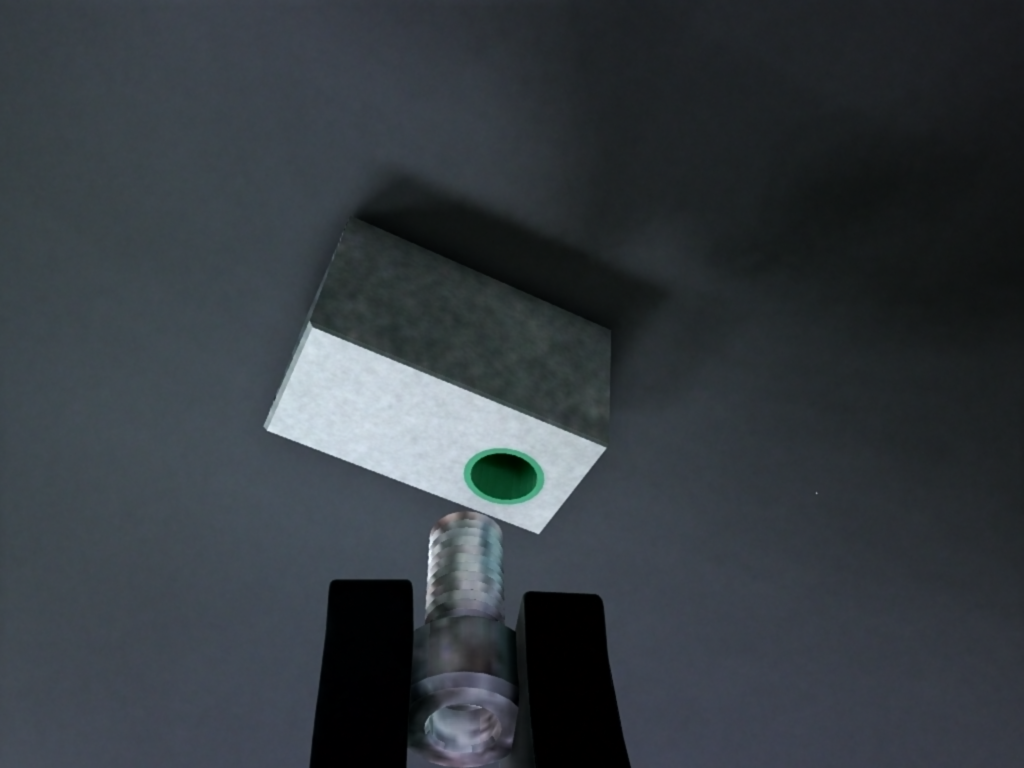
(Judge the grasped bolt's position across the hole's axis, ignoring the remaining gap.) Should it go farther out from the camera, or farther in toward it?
Farther out from the camera, 8.7 mm.

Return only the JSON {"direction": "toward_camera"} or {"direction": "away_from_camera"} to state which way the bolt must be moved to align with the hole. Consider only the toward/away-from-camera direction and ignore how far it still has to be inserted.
{"direction": "away_from_camera"}

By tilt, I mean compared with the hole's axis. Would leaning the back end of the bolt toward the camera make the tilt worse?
Yes

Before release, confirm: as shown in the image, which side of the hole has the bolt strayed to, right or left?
Left

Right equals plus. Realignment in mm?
3.3 mm

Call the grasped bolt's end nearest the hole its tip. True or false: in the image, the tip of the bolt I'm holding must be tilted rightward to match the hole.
True
